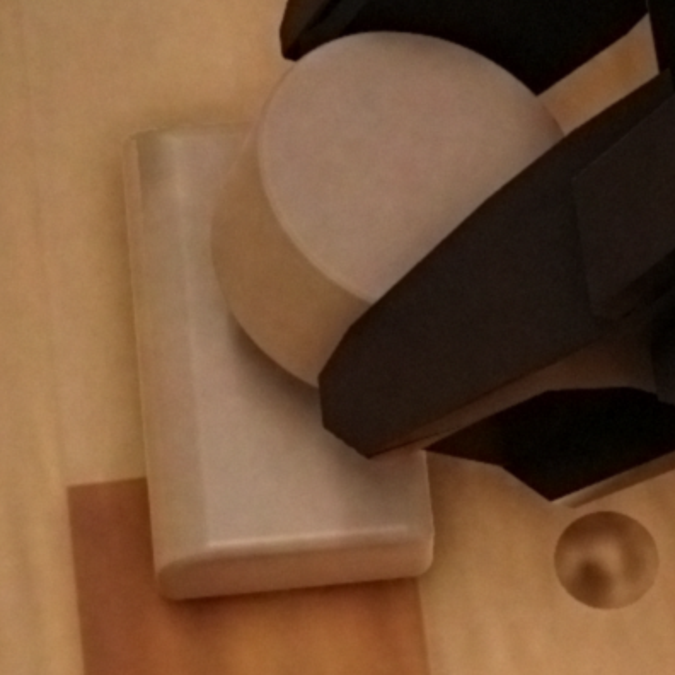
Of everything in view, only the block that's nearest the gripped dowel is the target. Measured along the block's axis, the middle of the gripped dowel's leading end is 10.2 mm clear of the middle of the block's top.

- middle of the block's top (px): x=282, y=324
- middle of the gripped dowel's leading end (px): x=369, y=264
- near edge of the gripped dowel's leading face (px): x=378, y=409
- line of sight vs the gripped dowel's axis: 36°
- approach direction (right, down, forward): [-0.12, 0.43, 0.90]
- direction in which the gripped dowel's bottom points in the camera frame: [-0.40, 0.50, 0.77]
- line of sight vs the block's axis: 25°
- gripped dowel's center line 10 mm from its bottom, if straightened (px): x=370, y=209
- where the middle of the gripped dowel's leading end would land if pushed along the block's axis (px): x=369, y=316

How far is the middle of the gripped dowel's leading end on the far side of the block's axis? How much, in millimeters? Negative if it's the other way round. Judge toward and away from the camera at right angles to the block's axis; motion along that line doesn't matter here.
0.6

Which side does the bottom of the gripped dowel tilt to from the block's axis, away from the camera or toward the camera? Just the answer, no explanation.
toward

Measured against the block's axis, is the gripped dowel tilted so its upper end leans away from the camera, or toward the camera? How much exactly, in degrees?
away, 6°

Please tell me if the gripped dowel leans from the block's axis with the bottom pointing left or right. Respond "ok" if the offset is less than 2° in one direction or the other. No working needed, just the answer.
left

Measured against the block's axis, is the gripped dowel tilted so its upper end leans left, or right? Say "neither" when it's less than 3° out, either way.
right
